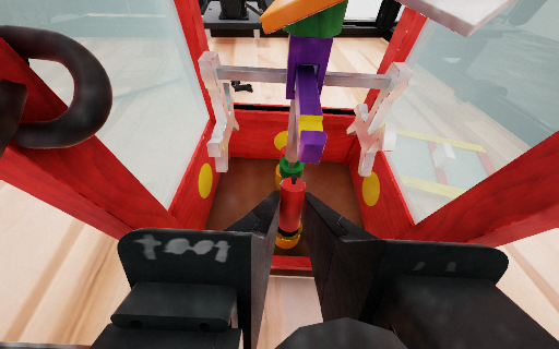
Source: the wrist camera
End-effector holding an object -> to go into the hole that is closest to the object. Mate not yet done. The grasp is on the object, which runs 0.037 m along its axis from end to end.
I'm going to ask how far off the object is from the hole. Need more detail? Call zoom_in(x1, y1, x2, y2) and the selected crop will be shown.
zoom_in(210, 160, 330, 280)
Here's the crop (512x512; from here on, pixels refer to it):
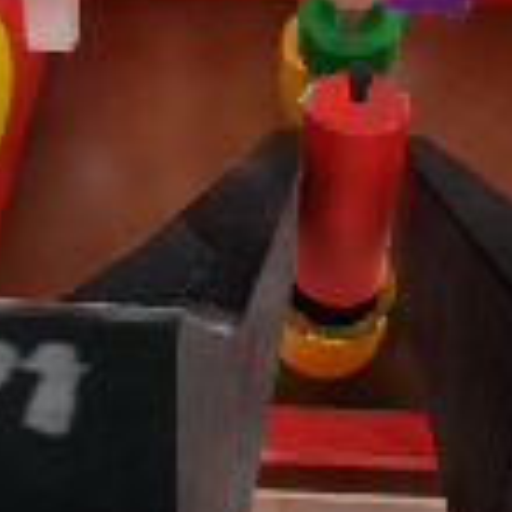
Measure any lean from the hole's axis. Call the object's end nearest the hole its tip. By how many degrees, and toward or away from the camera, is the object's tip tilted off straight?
19.7 degrees, toward the camera.
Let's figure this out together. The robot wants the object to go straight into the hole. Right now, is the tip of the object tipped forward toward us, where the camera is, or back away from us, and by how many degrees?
Forward toward us, 19.7 degrees.
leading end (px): (337, 272)
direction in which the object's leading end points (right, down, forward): [-0.06, 0.85, 0.53]
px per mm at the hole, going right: 6.4
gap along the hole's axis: 4.2 mm
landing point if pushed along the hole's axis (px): (335, 283)
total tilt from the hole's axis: 19.9°
